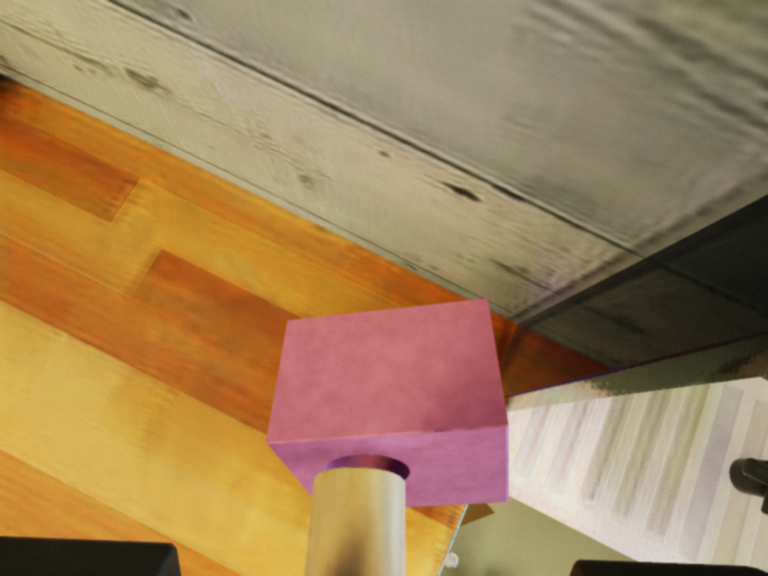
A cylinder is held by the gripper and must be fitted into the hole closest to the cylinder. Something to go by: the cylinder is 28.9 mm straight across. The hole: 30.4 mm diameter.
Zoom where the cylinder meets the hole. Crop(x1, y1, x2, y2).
crop(250, 326, 500, 576)
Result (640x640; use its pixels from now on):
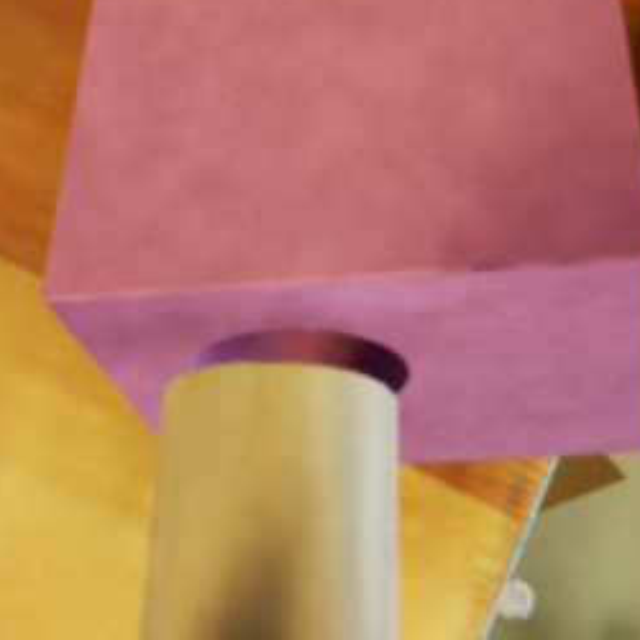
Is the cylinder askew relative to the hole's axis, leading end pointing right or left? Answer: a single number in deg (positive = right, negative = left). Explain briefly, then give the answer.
Leading end at (280,394)
20 mm back along its center line: (271,574)
If it were straight, that would be at (273,571)
The difference has a component of 1.4 px left
At about 8.78 px/mm, that's 1.4 / 8.78 = 0.2 mm
Its tail end leans asin(0.2 / 20) = 1° that way, so its leading end points right
Answer: 1
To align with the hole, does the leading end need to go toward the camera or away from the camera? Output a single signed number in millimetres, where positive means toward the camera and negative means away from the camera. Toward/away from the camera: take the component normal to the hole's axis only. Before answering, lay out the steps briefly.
Leading end at (280,394), hole at (300,373)
Gap along the axis ≈ 9.7 mm
Pushed straight in, it lands at (284,318)
Its miss has a component of 54.4 px toward the camera
Scale that way ≈ 3.0 px/mm
Offset = 54.4 / 3.0 = 18.1 mm
Answer: -18.1
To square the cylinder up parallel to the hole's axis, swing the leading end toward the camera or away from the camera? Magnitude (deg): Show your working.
If it were straight, the cylinder would be seen about 70° from end-on
It's seen about 75° from end-on
Its tail end leans 75 - 70 = 5° away from the camera, so its leading end points toward the camera
Answer: away, 5°
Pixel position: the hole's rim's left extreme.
(191,370)
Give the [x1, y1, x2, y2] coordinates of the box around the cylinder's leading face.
[164, 358, 397, 425]
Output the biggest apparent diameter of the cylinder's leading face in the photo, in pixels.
233 px
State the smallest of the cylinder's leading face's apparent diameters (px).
66 px
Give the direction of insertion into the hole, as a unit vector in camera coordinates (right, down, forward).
[0.01, -0.75, 0.66]
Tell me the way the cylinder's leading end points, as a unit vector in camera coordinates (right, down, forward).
[0.02, -0.80, 0.59]
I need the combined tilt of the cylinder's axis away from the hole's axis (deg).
5°
